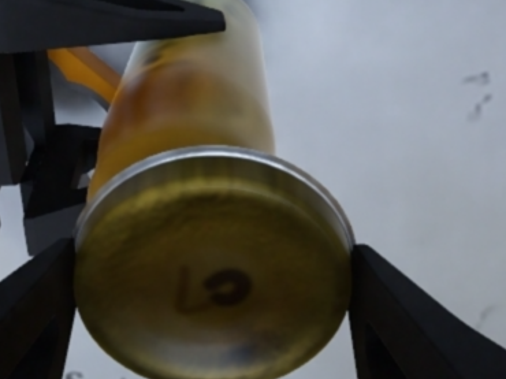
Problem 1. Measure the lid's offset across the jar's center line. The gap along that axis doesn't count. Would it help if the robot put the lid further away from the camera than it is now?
Yes
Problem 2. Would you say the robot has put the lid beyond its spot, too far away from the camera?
No
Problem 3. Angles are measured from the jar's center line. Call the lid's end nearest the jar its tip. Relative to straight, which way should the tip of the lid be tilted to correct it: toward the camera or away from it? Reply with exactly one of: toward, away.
toward
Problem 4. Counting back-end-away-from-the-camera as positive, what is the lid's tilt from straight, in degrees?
-1.5 degrees
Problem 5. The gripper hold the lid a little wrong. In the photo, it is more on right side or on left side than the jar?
Right side
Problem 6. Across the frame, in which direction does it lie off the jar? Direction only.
right
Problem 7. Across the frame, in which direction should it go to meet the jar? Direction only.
left
